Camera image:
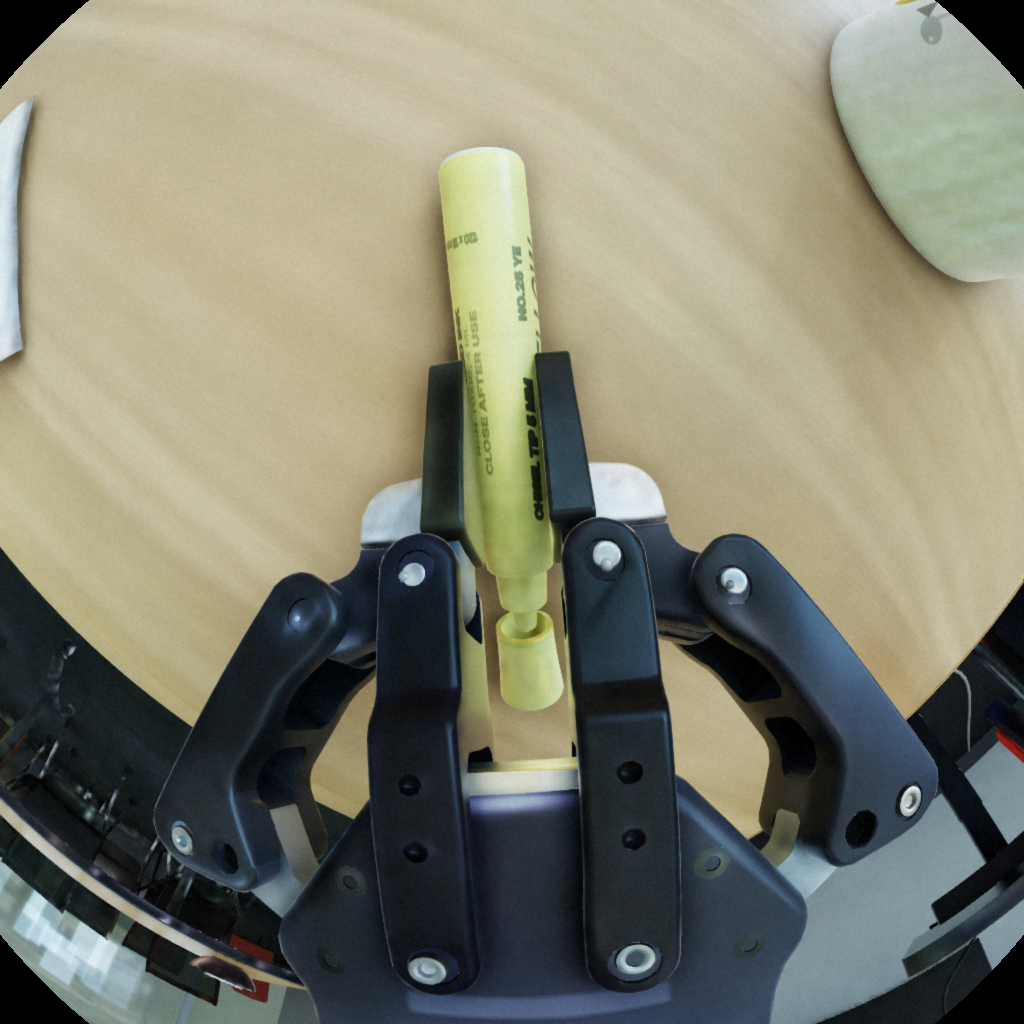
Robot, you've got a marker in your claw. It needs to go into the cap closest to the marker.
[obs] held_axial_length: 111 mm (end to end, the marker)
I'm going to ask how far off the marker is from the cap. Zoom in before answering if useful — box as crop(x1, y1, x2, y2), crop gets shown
crop(430, 530, 600, 700)
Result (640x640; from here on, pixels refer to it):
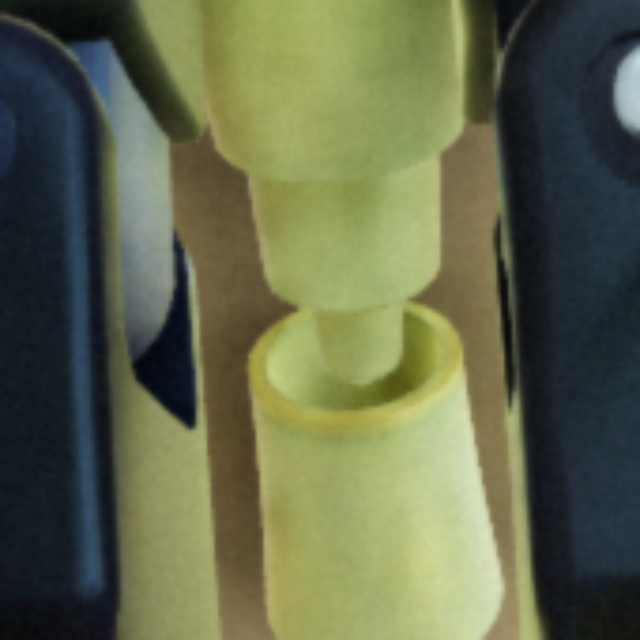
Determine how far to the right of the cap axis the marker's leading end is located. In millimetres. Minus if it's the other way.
+0.4
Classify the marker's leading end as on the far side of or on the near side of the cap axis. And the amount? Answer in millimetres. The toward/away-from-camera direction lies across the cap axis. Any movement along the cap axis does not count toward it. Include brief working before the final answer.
Leading end at [364, 385], cap at [354, 356]
Gap along the axis ≈ 2.6 mm
Pushed straight in, it lands at [367, 414]
Its miss has a component of 60.1 px to the near side
Scale that way ≈ 8.69 px/mm
Offset = 60.1 / 8.69 = 6.9 mm
So: 6.9 mm to the near side
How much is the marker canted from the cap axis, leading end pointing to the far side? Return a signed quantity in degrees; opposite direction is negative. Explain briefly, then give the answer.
Leading end at [364, 385]
20 mm back along its center line: [338, 115]
If it were straight, that would be at [332, 126]
The difference has a component of 11.1 px to the far side
At about 7.8 px/mm, that's 11.1 / 7.8 = 1.4 mm
Its rear end leans asin(1.4 / 20) = 4° that way, so its leading end points to the near side
So: -4
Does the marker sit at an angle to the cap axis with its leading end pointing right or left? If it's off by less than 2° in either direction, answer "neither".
neither
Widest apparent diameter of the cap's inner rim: 175 px
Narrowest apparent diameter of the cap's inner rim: 103 px
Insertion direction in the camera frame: [0.11, 0.92, 0.38]
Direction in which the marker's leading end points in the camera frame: [0.09, 0.95, 0.31]
